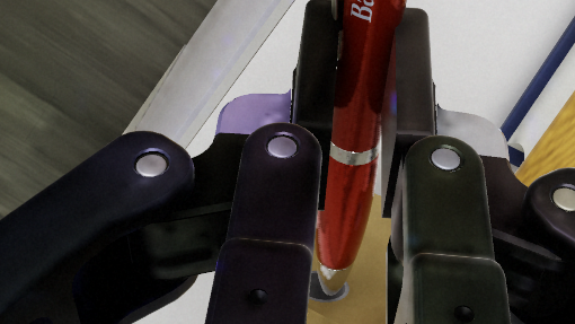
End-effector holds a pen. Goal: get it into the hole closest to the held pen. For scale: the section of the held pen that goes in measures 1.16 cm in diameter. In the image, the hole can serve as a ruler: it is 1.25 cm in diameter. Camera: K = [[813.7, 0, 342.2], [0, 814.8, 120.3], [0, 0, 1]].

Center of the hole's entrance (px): (322, 285)
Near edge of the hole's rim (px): (320, 299)
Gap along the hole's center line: 1.3 mm
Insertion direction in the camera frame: [-0.12, 0.92, 0.38]
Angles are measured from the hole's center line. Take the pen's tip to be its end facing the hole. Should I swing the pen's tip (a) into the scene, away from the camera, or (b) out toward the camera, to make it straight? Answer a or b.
b
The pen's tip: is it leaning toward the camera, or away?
away
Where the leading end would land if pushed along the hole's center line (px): (329, 294)
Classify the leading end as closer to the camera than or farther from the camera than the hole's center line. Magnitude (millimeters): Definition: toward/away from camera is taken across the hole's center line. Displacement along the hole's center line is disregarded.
3.4 mm closer
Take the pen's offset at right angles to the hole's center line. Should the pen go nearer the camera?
No
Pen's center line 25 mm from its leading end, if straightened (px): (341, 206)
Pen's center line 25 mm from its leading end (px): (339, 228)
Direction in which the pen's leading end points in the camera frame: [-0.10, 0.73, 0.67]
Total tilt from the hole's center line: 19.9°
